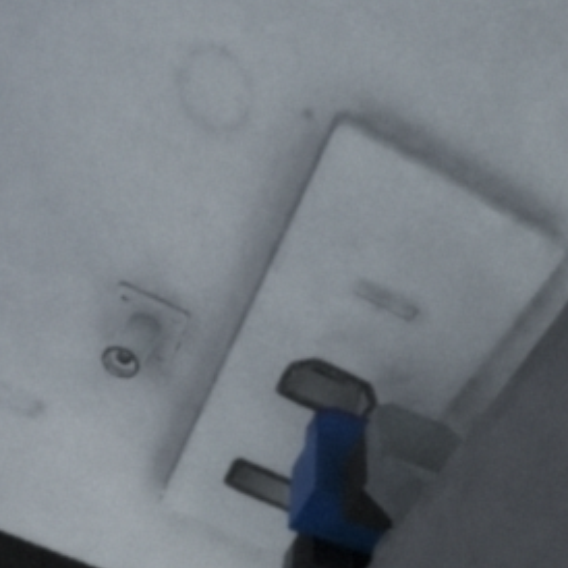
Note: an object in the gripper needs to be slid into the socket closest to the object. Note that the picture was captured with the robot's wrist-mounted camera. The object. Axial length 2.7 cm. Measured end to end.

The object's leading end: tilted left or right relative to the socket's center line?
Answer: Left

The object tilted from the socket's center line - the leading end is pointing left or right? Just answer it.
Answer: Left

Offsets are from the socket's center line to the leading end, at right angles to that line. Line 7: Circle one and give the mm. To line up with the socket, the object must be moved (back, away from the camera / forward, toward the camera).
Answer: Back, away from the camera, 4.1 mm

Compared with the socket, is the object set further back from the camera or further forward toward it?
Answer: Further forward
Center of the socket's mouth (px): [330, 392]
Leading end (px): [352, 428]
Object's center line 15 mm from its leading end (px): [352, 479]
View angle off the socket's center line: 37°
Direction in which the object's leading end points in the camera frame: [-0.01, -0.65, 0.76]
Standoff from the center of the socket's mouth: 16.6 mm
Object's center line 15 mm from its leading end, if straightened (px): [343, 477]
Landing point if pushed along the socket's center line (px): [360, 383]
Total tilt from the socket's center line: 7°
